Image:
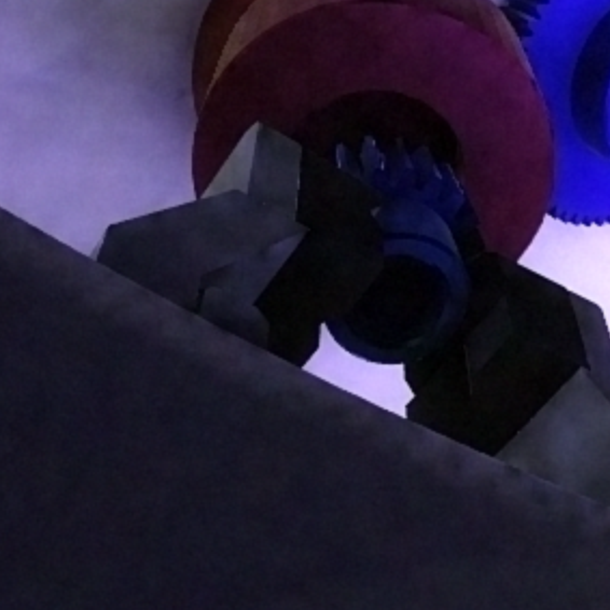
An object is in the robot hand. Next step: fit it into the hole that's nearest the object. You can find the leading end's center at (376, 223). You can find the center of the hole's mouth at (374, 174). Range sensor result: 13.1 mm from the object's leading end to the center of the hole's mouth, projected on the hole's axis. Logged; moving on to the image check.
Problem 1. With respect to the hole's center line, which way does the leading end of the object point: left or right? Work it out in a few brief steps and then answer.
Leading end at (376, 223)
20 mm back along its center line: (396, 299)
If it were straight, that would be at (377, 312)
The difference has a component of 19.3 px right
At about 9.73 px/mm, that's 19.3 / 9.73 = 2.0 mm
Its rear end leans asin(2.0 / 20) = 6° that way, so its leading end points left
Answer: left

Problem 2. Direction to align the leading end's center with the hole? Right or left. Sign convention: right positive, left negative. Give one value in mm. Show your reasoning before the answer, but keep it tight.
Leading end at (376, 223), hole at (374, 174)
Gap along the axis ≈ 13.1 mm
Pushed straight in, it lands at (375, 176)
Its miss has a component of 0.8 px right
Scale that way ≈ 7.71 px/mm
Offset = 0.8 / 7.71 = 0.1 mm
Answer: -0.1

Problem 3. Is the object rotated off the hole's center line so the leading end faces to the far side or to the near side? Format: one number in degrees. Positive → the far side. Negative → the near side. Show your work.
Leading end at (376, 223)
20 mm back along its center line: (396, 299)
If it were straight, that would be at (377, 312)
The difference has a component of 11.7 px to the near side
At about 8.07 px/mm, that's 11.7 / 8.07 = 1.4 mm
Its rear end leans asin(1.4 / 20) = 4° that way, so its leading end points to the far side
Answer: 4
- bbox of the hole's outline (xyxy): [283, 90, 465, 253]
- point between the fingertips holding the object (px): (392, 256)
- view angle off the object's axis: 25°
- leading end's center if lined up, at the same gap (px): (375, 222)
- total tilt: 7°
